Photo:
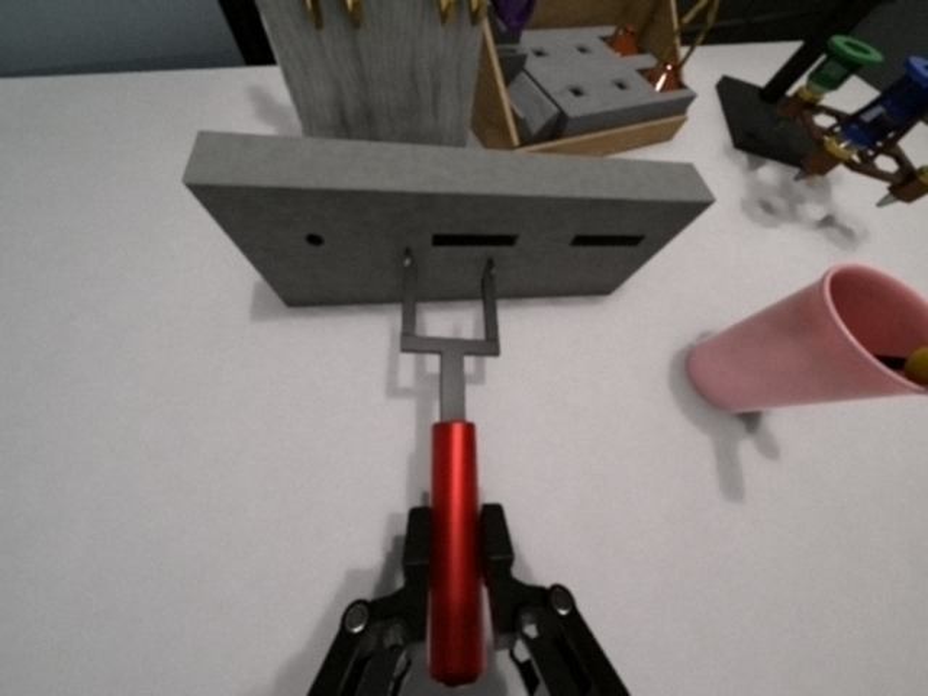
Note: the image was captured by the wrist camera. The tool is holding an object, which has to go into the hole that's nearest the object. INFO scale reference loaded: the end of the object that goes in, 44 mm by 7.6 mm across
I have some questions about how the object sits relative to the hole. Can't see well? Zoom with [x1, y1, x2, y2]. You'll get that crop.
[230, 136, 790, 696]
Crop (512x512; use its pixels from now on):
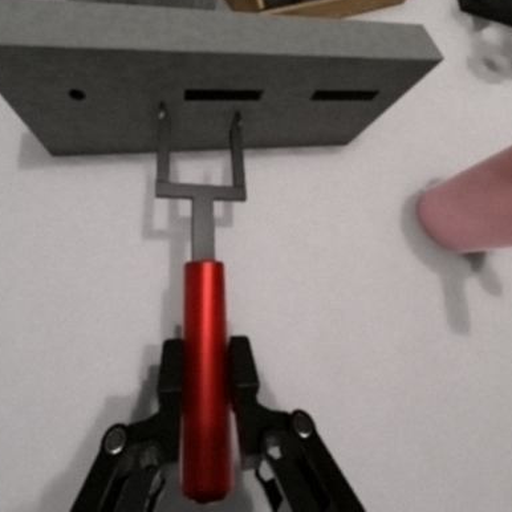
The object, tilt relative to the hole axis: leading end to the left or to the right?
Right
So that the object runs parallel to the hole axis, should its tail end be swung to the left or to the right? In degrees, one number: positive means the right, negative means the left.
6
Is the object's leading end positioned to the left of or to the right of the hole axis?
Left
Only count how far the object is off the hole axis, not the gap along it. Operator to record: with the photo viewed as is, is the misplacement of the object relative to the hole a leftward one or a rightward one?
Leftward
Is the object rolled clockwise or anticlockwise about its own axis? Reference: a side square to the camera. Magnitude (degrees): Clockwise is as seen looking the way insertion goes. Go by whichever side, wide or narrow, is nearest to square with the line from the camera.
11 degrees clockwise
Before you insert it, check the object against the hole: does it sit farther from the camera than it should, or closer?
Closer
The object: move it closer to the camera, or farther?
Farther
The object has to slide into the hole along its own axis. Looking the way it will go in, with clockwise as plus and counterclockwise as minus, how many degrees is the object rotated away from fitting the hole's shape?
+5°
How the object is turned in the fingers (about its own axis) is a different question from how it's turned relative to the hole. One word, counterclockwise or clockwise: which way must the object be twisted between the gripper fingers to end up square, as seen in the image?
counterclockwise
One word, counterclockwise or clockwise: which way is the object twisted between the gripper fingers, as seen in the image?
clockwise
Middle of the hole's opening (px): (224, 95)
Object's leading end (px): (200, 107)
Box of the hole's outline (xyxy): [184, 89, 264, 100]
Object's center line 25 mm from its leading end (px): (201, 147)
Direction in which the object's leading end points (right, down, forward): [-0.03, -0.94, 0.35]
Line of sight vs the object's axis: 51 degrees
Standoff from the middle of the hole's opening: 7.2 mm
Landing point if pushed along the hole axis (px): (199, 97)
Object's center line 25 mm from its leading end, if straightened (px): (206, 146)
